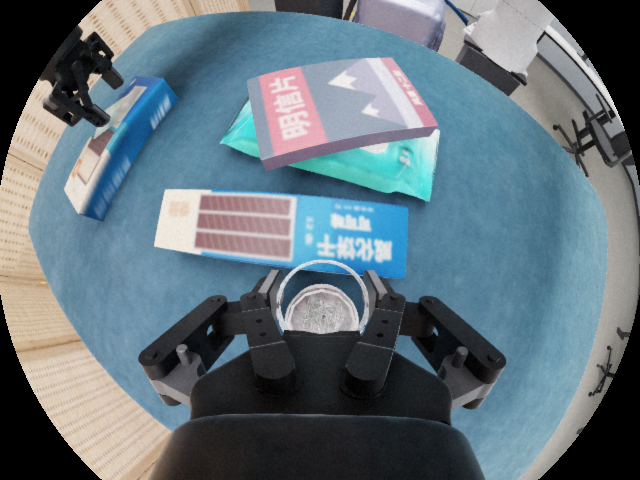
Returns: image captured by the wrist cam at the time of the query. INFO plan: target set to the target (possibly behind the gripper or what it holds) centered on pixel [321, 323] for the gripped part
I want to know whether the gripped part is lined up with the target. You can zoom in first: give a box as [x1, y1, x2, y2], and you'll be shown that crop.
[230, 230, 400, 400]
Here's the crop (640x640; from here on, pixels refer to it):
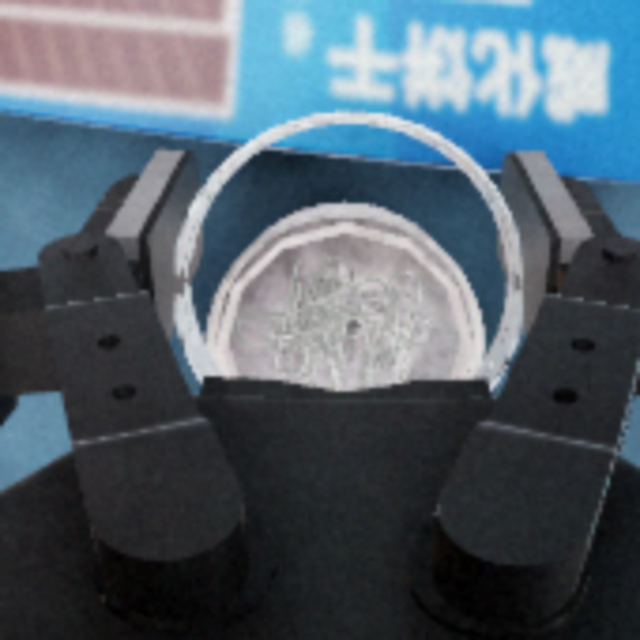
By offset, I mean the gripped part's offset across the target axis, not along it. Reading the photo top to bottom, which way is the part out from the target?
Toward the top
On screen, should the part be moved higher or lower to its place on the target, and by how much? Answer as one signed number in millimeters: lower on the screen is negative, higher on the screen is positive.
-16.2 mm
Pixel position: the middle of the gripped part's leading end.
(349, 281)
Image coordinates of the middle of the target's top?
(345, 352)
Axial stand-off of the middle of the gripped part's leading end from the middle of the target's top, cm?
Can't tell exactly when looking along the axis: about 0.70 to 2.50 cm. A look from the side would settle it.
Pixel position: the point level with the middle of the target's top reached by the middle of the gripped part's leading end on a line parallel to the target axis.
(348, 272)
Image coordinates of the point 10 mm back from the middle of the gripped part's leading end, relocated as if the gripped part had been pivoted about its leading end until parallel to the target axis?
(349, 290)
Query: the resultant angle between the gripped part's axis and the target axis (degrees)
2.2
